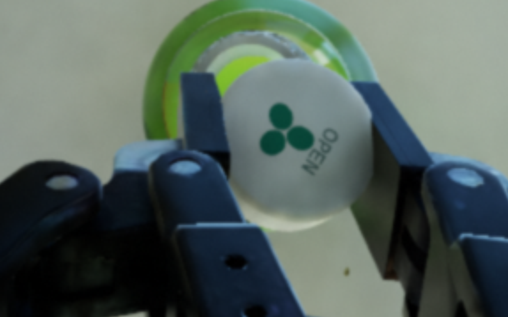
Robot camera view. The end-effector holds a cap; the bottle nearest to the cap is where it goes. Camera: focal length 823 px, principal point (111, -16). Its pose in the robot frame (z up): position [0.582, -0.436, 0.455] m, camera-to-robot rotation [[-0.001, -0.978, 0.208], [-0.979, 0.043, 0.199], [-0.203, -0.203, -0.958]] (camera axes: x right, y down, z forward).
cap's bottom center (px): (279, 153)
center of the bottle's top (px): (250, 91)
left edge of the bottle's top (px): (191, 92)
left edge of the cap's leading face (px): (204, 151)
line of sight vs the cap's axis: 14°
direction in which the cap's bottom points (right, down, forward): [0.02, 0.37, 0.93]
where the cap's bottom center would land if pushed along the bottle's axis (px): (279, 153)
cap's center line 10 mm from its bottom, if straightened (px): (279, 153)

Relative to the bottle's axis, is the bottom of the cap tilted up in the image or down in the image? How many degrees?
10° down

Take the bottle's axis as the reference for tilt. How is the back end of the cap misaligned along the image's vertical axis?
Tilted up

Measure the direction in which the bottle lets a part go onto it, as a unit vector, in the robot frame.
[0.00, 0.00, -1.00]

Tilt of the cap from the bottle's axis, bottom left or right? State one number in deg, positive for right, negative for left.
-10

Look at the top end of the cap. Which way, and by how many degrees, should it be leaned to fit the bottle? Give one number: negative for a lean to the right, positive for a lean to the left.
+10°

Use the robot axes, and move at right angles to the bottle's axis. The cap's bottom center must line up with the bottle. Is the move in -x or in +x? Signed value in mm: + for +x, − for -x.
13

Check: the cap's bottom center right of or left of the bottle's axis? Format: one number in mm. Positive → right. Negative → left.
6

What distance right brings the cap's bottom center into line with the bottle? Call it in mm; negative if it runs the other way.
-6

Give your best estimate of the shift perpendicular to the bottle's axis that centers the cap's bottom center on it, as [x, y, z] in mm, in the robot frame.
[12.8, 5.6, 0.0]

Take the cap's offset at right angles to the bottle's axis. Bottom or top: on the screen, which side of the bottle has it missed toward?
bottom

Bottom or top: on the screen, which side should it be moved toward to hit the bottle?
top
